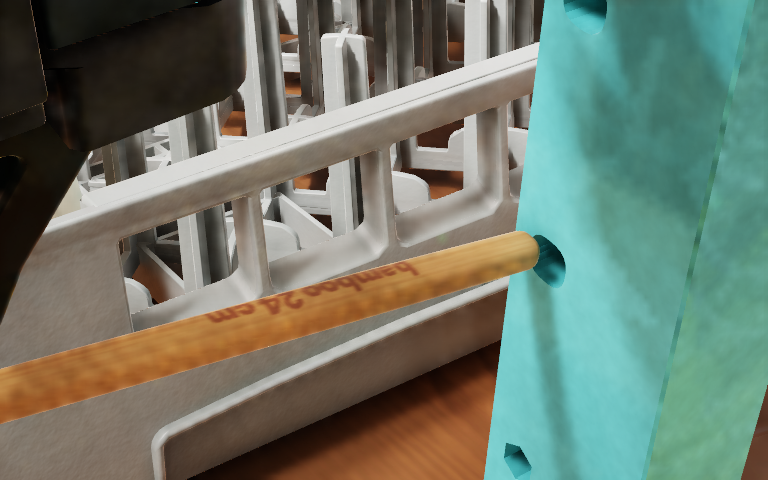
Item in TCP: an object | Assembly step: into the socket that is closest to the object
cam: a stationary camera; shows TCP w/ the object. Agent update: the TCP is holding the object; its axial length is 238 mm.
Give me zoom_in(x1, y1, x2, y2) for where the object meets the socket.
zoom_in(400, 150, 590, 340)
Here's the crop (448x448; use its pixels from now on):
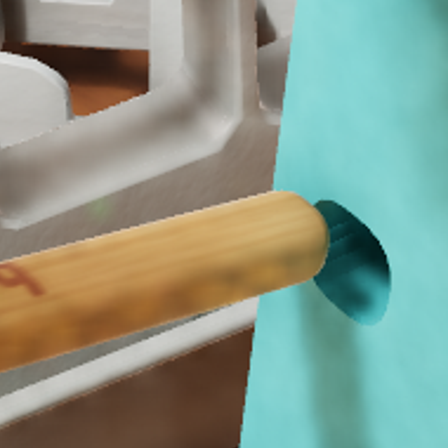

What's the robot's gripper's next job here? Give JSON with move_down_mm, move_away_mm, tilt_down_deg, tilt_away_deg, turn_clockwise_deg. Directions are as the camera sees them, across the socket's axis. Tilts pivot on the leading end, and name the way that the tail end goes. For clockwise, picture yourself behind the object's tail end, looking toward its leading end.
{"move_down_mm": 3.6, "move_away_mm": -2.1, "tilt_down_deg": 6, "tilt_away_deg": 7, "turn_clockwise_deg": 0}

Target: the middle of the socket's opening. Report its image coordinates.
x=346, y=262

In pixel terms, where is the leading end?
x=304, y=232

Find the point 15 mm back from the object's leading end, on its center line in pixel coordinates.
x=162, y=271

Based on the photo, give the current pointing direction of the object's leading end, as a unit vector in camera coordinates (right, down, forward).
[0.79, -0.20, 0.58]

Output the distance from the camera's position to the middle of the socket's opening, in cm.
27.1 cm

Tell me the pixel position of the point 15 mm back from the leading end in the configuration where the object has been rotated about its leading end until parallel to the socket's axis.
x=157, y=296

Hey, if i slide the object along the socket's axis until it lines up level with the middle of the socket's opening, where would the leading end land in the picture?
x=314, y=227

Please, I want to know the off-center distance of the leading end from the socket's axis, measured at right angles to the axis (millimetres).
4.1
